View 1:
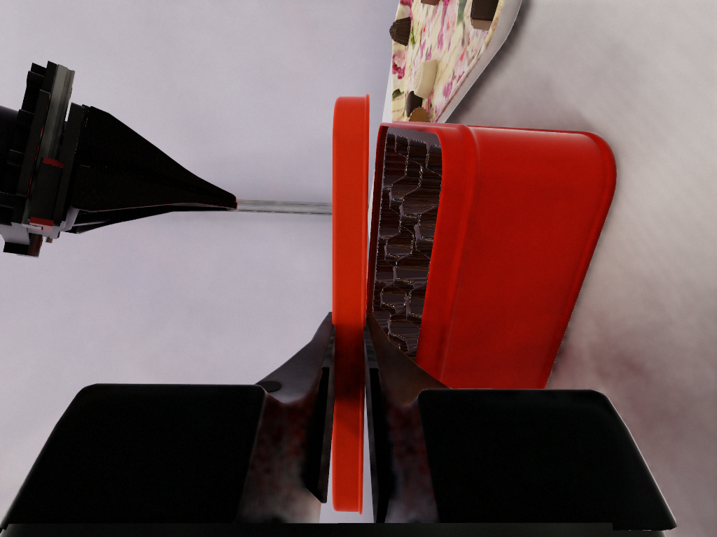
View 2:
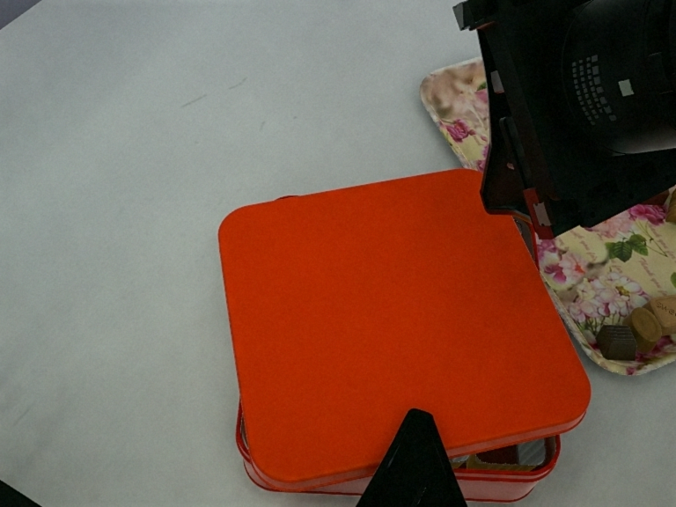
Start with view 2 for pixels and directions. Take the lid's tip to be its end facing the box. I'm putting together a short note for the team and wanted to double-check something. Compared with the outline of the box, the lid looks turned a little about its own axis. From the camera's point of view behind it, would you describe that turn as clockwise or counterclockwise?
Counterclockwise

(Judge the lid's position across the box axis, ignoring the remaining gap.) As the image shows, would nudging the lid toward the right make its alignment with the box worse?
No

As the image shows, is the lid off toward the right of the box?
No

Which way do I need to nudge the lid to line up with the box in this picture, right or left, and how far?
Right, 6.7 mm

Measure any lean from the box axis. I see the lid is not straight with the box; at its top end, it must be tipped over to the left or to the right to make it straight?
It must be tipped to the right.

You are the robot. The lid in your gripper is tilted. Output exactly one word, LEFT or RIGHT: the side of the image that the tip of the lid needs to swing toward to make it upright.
LEFT

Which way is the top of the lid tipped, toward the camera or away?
away

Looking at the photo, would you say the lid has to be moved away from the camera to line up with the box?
Yes

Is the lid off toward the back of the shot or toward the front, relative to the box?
Toward the front

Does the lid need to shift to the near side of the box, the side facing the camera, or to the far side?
far
